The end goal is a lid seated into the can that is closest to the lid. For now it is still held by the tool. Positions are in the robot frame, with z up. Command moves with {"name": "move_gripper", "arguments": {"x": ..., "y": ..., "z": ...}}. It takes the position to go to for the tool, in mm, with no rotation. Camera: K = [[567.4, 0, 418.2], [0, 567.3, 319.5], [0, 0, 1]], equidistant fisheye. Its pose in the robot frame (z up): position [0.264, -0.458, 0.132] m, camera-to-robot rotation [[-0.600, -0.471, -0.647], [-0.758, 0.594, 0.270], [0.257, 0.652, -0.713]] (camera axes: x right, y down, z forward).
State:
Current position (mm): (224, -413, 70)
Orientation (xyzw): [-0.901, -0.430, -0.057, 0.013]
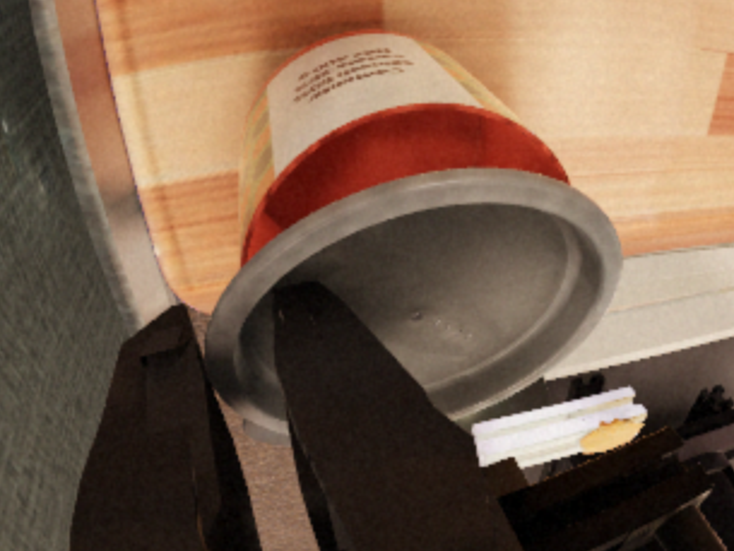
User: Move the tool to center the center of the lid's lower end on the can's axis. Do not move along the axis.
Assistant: {"name": "move_gripper", "arguments": {"x": 220, "y": -415, "z": 70}}
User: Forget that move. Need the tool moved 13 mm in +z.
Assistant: {"name": "move_gripper", "arguments": {"x": 224, "y": -413, "z": 83}}
